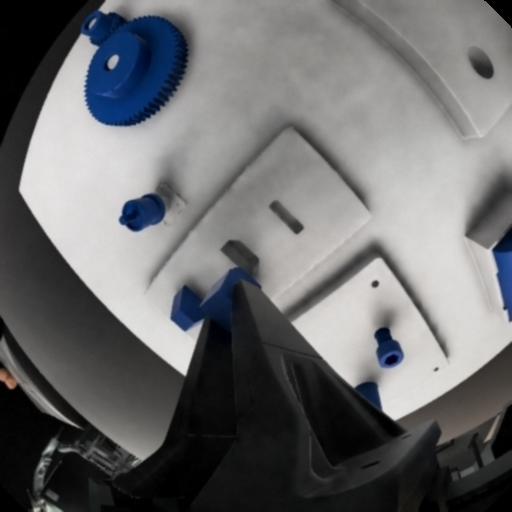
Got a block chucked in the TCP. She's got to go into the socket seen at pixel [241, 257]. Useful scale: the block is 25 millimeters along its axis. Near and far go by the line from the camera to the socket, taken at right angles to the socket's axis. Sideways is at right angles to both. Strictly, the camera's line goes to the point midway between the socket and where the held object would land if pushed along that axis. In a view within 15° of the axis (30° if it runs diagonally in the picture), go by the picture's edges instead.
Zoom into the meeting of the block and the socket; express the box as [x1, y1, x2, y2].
[180, 220, 300, 340]
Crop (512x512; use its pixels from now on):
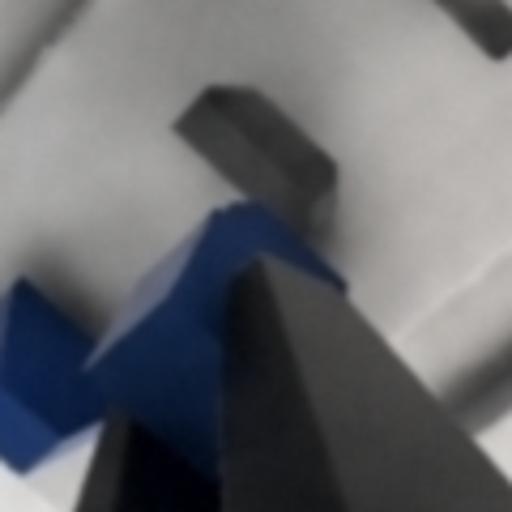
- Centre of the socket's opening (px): (263, 157)
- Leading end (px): (278, 266)
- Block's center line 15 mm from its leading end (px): (245, 348)
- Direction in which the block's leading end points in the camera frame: [0.17, -0.41, 0.90]
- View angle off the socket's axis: 26.3°
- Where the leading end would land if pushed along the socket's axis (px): (288, 245)
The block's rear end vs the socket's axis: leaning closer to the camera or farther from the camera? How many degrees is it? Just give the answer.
1.5° farther
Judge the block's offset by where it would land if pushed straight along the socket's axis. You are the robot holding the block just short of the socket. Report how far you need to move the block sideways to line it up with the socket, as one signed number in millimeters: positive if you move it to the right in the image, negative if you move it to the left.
-6.6 mm
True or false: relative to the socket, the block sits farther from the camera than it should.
True
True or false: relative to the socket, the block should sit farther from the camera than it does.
False
